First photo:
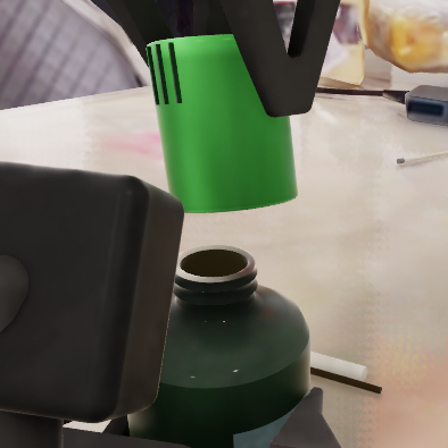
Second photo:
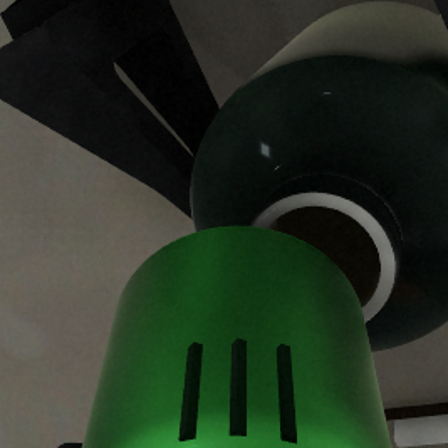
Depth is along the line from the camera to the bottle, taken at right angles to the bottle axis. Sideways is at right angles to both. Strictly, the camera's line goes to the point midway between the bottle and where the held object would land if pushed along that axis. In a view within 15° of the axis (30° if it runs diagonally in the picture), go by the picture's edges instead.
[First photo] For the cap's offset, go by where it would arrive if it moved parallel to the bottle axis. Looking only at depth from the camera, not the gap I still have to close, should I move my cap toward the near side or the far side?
Toward the far side.
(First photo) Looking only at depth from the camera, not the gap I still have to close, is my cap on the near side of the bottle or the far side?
It's on the near side.
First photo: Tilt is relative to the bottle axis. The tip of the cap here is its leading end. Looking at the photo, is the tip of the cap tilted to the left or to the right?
To the right.
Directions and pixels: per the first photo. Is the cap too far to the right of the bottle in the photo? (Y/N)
Y
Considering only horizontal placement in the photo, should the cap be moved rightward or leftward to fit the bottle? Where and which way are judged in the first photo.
It should be moved leftward.
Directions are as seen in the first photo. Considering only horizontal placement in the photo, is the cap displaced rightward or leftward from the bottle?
It's displaced rightward.
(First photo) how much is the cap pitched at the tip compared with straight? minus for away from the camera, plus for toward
+14°
